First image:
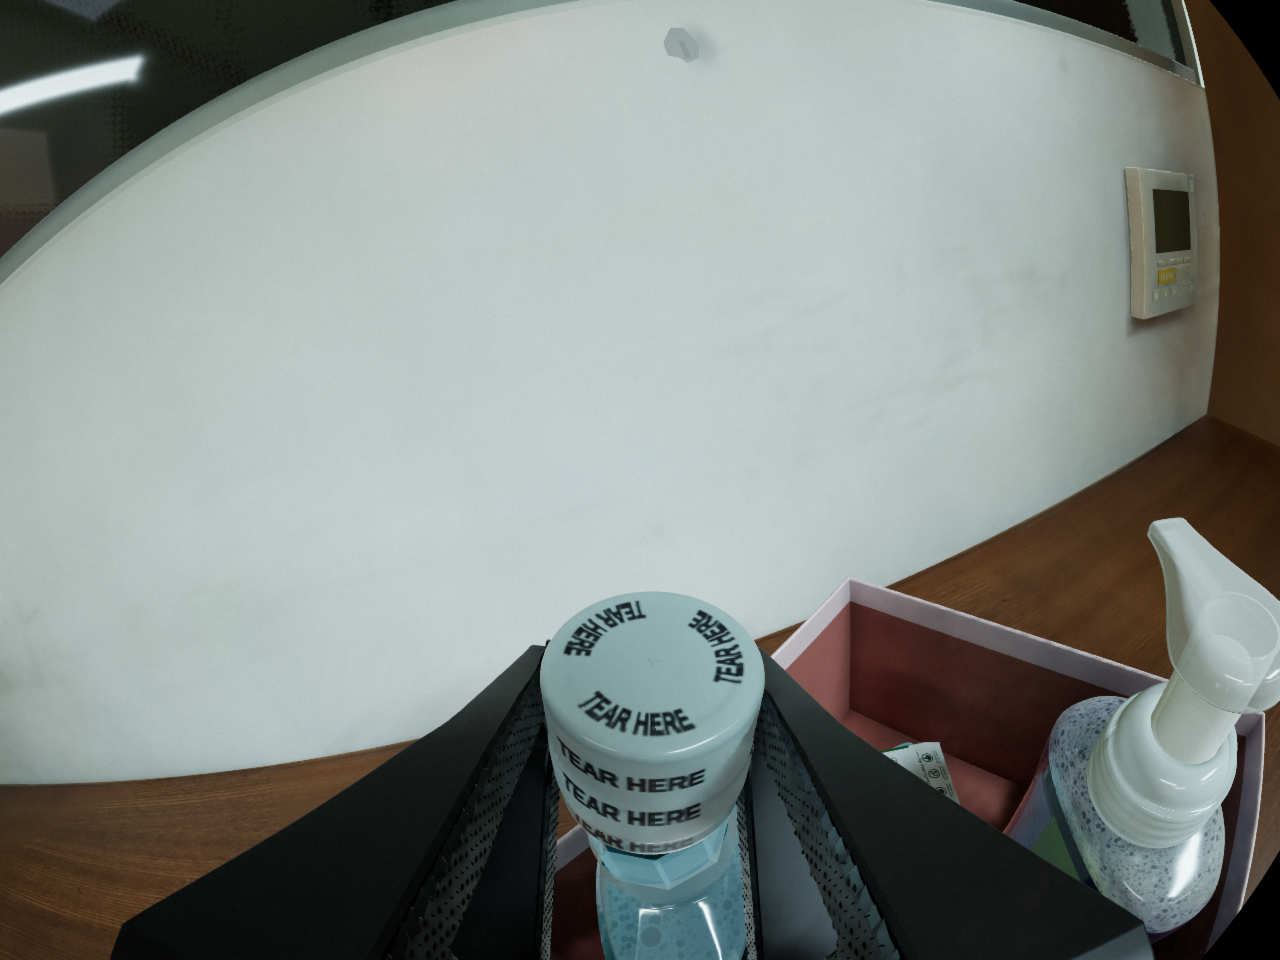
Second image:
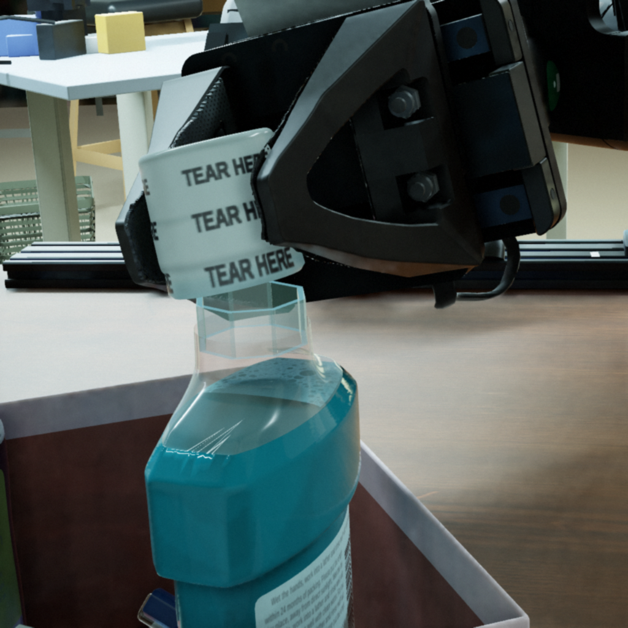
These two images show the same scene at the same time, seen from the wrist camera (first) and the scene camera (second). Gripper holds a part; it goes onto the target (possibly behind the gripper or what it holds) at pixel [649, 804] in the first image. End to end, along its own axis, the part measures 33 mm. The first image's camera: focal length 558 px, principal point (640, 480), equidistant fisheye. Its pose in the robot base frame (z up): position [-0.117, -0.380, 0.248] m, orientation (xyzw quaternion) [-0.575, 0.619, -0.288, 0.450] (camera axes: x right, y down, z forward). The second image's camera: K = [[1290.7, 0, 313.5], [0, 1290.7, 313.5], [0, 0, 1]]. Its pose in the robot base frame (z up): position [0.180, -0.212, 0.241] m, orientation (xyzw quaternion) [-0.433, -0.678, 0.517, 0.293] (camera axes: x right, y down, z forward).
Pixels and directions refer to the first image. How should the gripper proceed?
Swing the part's tail end 11° to the left and 8° further from the camera, pivoting on its leading end. Move the part 2.2 mm to the left and 2.9 mm nearer to the camera. Then push it straight on.
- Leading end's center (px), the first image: (650, 776)
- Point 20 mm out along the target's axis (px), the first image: (621, 741)
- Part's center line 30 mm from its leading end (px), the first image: (652, 672)
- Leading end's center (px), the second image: (237, 283)
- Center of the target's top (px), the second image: (250, 296)
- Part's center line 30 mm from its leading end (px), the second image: (207, 152)
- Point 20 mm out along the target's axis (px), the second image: (244, 210)
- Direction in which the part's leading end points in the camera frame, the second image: [0.22, 0.97, 0.13]
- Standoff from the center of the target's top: 4.0 mm
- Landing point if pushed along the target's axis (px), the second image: (239, 300)
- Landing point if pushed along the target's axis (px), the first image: (655, 787)
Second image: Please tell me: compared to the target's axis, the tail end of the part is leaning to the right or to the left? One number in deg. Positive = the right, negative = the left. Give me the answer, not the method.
-9
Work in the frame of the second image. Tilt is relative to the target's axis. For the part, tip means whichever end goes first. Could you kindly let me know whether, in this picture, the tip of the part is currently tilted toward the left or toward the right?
The tip is tilted toward the right.
